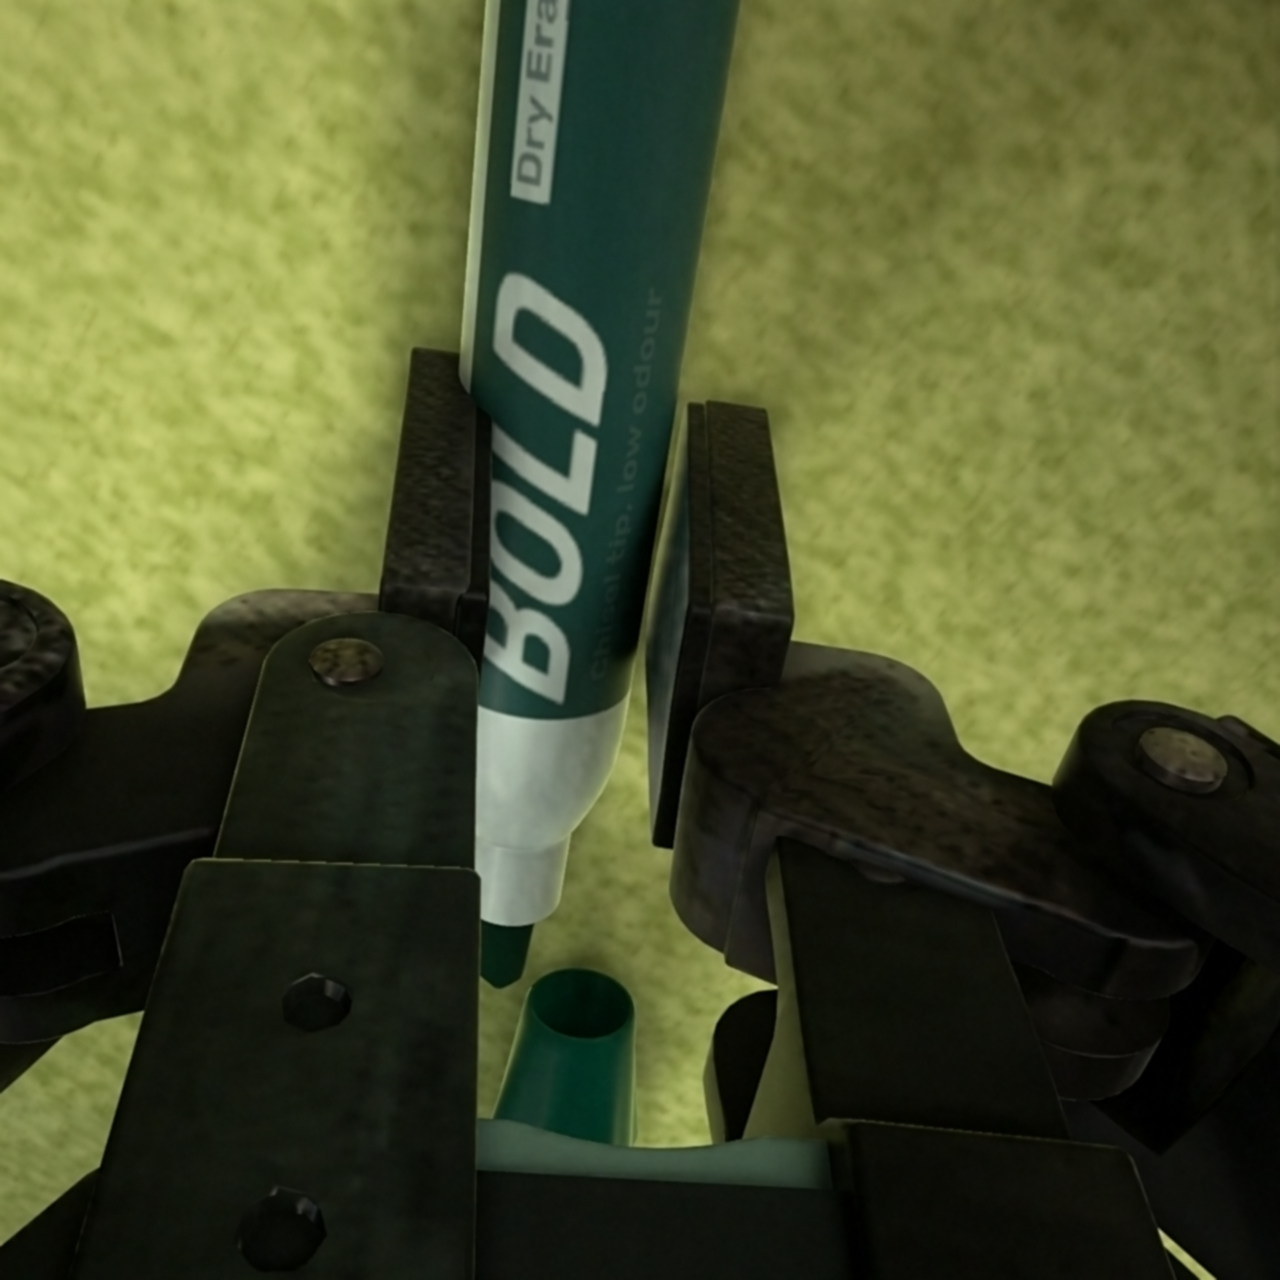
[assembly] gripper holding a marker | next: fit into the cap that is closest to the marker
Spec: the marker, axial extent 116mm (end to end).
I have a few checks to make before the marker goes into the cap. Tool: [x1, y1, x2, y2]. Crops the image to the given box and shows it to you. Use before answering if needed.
[170, 730, 710, 1270]
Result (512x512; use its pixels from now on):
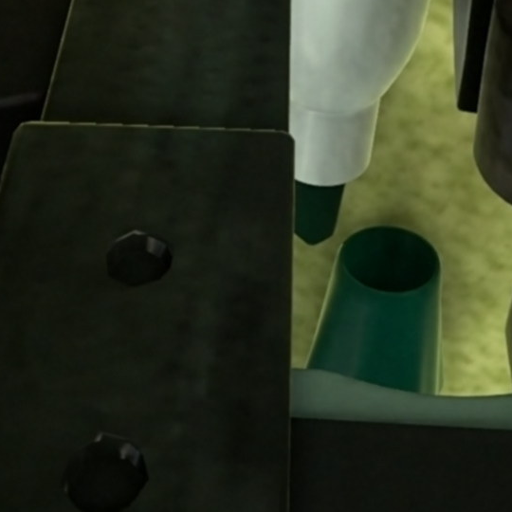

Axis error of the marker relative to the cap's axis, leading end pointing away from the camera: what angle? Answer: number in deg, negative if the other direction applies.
2.7

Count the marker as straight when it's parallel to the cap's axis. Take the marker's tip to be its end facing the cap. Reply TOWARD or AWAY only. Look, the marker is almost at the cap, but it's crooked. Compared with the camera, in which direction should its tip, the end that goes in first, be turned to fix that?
TOWARD

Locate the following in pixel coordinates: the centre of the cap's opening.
x=389, y=259

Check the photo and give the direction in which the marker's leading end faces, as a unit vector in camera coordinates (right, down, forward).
[-0.14, 0.87, 0.47]

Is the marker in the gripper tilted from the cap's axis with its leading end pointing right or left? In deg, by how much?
0.0°

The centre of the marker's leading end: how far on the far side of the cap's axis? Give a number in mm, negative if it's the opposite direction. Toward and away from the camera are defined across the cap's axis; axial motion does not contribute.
-7.9

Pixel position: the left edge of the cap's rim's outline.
x=343, y=253

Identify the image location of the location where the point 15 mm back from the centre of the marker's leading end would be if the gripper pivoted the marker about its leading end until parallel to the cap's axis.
x=325, y=126

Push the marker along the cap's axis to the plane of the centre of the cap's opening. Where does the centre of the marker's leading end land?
x=305, y=296

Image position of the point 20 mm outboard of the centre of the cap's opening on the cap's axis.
x=411, y=117

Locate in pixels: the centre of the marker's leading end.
x=312, y=240

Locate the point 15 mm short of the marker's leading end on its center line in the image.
x=324, y=130
